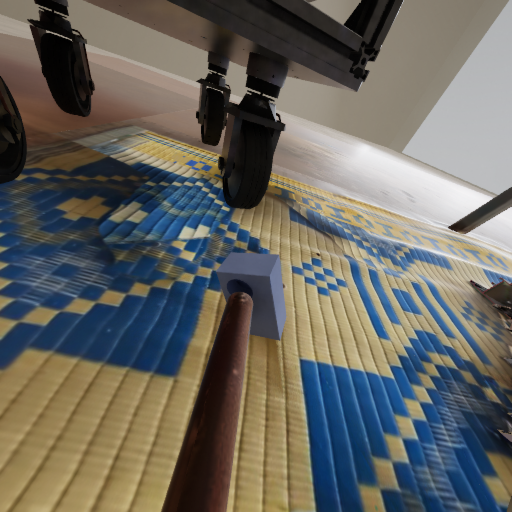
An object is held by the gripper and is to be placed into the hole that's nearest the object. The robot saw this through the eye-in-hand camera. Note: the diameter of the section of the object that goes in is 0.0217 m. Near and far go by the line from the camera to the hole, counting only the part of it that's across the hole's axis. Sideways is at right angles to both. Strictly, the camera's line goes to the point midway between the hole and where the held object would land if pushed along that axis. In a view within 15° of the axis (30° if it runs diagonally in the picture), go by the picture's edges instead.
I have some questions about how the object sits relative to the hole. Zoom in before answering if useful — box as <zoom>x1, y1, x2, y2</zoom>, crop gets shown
<zoom>150, 240, 320, 410</zoom>
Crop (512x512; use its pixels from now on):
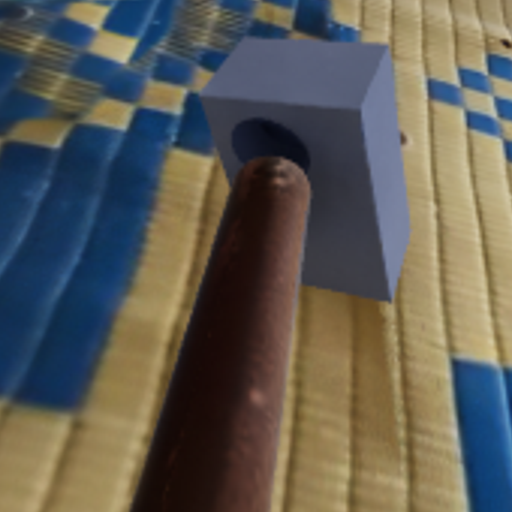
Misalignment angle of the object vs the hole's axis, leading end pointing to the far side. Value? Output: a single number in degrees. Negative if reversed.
13
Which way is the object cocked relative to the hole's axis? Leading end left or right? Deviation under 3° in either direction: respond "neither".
left
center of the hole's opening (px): [269, 151]
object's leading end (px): [272, 184]
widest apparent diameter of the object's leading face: 76 px
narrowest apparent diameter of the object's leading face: 58 px
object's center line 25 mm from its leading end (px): [257, 253]
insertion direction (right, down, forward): [0.33, -0.55, 0.77]
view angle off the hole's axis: 50°
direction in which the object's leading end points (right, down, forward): [0.08, -0.45, 0.89]
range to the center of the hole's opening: 17.5 cm
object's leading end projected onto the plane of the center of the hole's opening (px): [285, 162]
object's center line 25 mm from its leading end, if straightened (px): [233, 258]
